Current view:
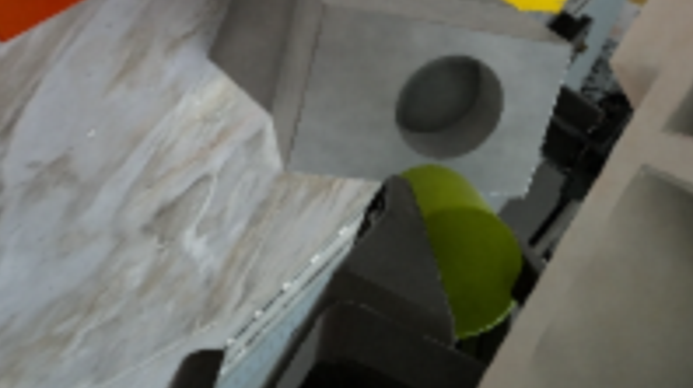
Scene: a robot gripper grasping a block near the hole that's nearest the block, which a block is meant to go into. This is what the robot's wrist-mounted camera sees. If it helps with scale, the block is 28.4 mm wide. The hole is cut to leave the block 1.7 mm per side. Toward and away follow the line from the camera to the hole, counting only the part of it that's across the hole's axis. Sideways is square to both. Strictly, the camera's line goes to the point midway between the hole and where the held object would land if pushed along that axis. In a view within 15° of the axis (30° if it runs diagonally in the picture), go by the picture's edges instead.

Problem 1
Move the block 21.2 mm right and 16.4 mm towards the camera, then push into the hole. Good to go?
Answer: No. Tilt the block's tail end 18.3° away from the camera, pivoting on its leading end. Then make that move, and push it straight in.
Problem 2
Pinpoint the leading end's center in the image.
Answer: (429, 216)
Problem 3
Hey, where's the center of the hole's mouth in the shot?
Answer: (450, 108)
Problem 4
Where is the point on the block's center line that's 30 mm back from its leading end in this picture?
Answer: (452, 259)
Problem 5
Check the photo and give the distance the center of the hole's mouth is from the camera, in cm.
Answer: 19.8 cm
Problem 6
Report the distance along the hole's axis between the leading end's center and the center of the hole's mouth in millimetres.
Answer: 12.3 mm
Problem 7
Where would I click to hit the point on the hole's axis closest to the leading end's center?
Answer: (466, 128)
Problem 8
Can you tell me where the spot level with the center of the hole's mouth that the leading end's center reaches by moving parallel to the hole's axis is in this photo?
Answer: (415, 191)
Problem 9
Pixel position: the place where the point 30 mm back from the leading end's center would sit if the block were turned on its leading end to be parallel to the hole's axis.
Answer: (471, 292)
